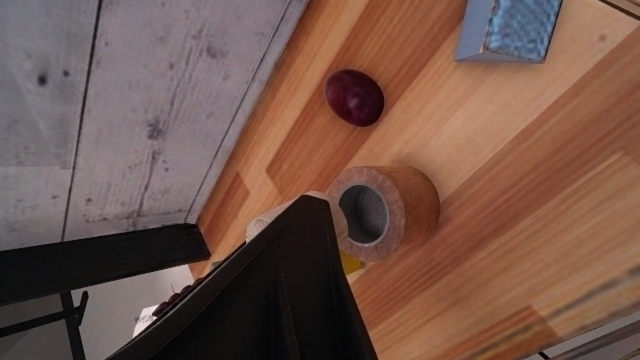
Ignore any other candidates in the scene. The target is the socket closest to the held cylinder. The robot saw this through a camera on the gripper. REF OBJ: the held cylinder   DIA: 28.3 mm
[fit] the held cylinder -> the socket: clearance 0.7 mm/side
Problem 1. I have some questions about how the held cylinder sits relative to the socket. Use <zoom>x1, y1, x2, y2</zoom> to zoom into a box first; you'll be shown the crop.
<zoom>290, 130, 430, 270</zoom>
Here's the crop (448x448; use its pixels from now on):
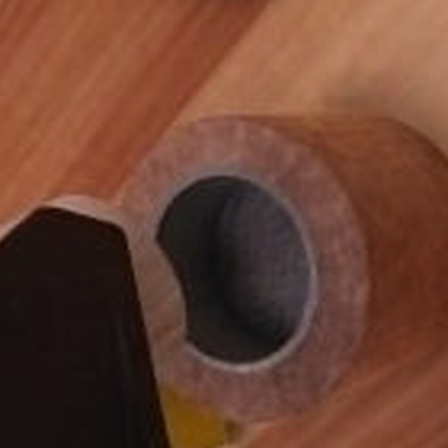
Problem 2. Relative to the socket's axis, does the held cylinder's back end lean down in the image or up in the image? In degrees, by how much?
Down, 14°
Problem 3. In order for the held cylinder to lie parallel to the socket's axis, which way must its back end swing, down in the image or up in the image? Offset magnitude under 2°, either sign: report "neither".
Up
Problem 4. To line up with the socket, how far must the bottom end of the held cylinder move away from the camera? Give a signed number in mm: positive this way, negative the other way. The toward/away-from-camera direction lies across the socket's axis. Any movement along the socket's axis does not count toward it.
+0.6
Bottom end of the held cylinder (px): (101, 293)
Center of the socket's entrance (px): (226, 269)
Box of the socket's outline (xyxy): [153, 175, 308, 364]
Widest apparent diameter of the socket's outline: 191 px
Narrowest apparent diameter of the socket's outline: 153 px
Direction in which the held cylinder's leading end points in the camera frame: [0.62, -0.30, 0.72]
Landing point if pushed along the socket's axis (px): (228, 264)
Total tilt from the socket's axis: 14°
